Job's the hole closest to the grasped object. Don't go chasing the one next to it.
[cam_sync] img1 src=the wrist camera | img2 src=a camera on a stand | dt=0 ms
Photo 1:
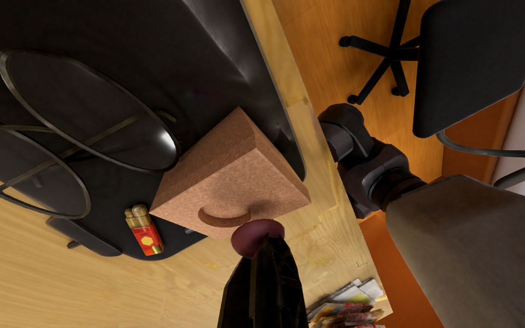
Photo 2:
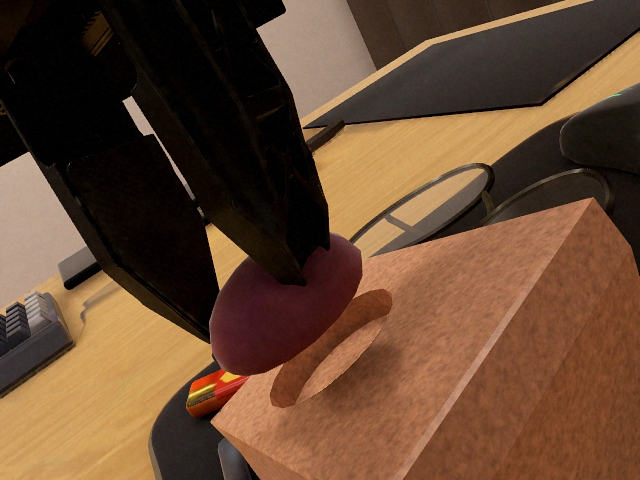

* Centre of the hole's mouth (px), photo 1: [225, 215]
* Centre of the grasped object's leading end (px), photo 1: [257, 233]
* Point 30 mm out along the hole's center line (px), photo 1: [222, 253]
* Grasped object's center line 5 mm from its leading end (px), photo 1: [258, 239]
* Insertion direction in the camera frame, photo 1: [-0.08, -0.71, 0.70]
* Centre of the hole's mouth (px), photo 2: [329, 344]
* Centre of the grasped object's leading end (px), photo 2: [295, 311]
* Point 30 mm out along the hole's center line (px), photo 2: [257, 266]
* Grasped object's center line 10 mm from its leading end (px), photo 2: [267, 279]
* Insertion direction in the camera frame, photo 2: [0.65, 0.74, 0.17]
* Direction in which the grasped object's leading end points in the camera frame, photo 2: [0.60, 0.74, 0.30]
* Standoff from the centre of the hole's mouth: 20 mm
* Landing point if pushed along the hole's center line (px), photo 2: [352, 373]
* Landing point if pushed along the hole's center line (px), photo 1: [256, 208]
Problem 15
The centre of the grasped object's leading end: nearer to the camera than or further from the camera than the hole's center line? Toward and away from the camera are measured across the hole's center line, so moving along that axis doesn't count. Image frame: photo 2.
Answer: Nearer
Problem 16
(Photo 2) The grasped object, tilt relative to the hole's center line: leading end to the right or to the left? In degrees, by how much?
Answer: 1.7° left
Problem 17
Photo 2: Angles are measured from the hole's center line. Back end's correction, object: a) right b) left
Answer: b
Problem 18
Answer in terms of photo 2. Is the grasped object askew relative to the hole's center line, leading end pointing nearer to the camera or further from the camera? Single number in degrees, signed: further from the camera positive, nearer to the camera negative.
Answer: 8.0
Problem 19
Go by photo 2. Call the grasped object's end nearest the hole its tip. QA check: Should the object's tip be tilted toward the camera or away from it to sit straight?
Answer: The tip should be tilted 8.0° toward the camera.
